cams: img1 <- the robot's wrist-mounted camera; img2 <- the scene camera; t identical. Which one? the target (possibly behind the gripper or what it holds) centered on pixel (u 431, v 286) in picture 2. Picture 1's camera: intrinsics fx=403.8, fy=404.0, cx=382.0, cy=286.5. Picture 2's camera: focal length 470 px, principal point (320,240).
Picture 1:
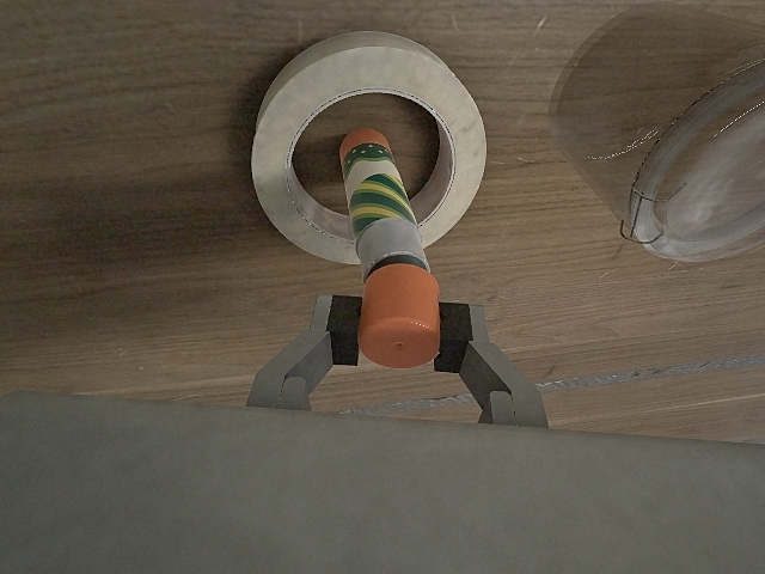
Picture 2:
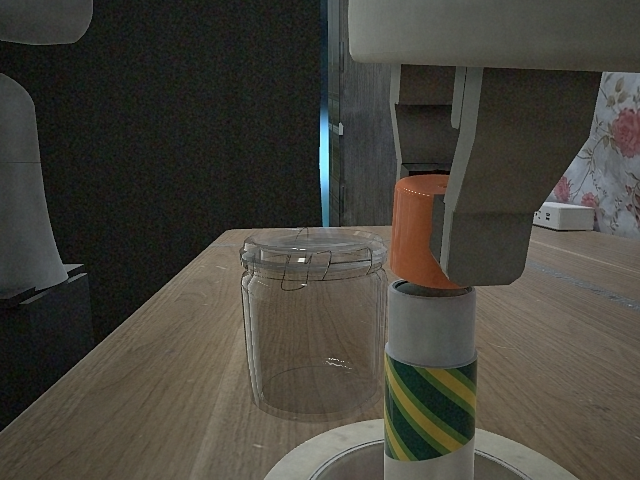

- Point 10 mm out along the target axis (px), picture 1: (402,298)
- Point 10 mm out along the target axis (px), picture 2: (432,252)

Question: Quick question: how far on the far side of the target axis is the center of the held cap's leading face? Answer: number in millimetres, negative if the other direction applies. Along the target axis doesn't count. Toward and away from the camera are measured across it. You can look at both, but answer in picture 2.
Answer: 1.1
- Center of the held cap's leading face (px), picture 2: (436,267)
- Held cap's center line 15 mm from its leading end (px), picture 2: (441,217)
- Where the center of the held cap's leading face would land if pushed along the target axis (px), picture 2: (436,285)
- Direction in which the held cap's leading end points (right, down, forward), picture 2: [-0.01, 0.93, 0.35]
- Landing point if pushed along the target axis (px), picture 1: (398,281)
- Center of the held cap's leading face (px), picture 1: (401,291)

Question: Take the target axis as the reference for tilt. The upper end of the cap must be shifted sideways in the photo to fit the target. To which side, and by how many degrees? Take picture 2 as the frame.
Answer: Left, 4°

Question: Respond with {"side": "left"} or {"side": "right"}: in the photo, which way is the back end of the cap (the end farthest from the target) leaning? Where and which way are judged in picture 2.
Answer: {"side": "right"}
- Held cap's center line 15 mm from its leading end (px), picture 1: (400,323)
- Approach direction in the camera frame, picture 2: [0.02, 0.99, 0.15]
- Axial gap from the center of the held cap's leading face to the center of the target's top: 5.2 mm

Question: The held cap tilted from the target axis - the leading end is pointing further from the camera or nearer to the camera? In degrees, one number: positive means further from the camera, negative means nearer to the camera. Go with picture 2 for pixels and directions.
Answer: 11

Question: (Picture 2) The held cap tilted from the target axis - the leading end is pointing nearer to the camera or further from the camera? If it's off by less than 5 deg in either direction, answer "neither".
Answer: Further
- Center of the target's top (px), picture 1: (397,278)
